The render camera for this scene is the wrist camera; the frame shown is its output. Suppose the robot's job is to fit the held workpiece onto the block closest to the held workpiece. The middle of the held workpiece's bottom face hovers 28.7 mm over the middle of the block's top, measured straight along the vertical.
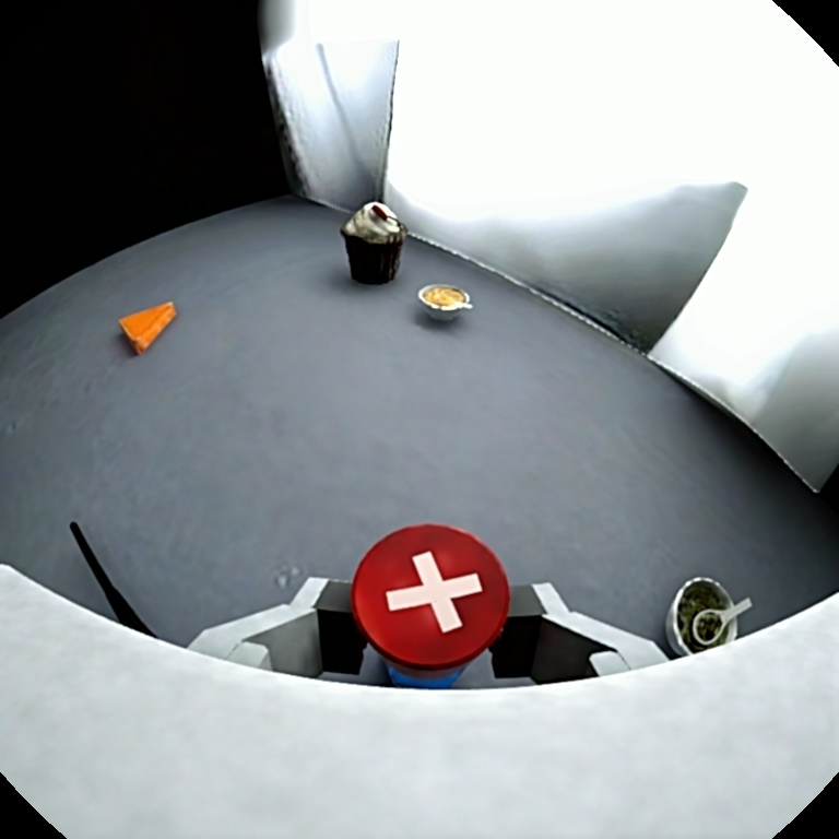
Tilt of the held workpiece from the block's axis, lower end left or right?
right

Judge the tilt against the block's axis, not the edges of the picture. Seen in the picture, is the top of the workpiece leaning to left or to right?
left

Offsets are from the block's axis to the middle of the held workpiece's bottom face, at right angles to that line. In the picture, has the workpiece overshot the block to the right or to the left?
It has overshot to the left.

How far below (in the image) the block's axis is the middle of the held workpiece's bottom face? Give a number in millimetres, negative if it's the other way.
-3

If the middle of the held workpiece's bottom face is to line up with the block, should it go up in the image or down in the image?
down

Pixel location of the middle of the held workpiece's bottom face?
(428, 624)

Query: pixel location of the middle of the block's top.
(427, 647)

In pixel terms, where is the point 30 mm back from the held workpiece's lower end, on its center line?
(430, 592)

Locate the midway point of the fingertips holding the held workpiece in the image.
(429, 607)

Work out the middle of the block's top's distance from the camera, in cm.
13.2 cm

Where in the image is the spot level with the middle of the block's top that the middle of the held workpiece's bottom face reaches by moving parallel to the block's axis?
(421, 640)
